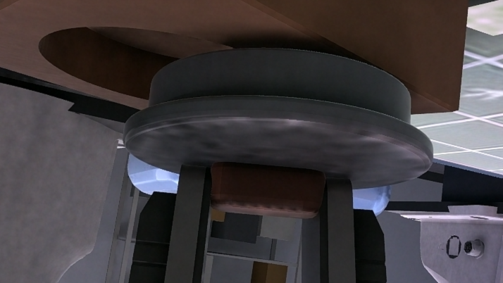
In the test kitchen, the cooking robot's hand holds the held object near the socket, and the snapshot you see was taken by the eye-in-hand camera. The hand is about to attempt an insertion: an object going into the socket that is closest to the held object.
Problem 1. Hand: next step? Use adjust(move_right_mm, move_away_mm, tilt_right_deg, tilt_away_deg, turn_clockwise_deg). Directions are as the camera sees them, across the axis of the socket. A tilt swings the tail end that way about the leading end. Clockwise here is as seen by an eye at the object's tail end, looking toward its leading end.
adjust(-23.0, 15.6, -3, 5, 0)
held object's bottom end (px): (278, 99)
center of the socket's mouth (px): (174, 77)
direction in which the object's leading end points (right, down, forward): [0.09, -0.97, 0.23]
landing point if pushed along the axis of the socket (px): (281, 74)
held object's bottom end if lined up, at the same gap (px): (170, 99)
